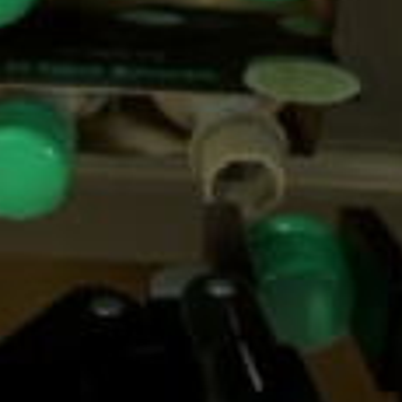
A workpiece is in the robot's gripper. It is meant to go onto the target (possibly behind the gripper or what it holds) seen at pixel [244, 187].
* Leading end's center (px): [284, 258]
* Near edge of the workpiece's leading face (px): [275, 214]
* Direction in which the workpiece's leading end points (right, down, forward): [-0.01, -0.55, 0.83]
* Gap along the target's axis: 21.9 mm
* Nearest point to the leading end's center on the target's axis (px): [254, 246]
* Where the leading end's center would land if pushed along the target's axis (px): [270, 198]

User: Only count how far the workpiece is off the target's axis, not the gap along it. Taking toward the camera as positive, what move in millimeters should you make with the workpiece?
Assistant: 4.8 mm

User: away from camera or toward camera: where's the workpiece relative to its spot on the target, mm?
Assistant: away from camera, 4.8 mm
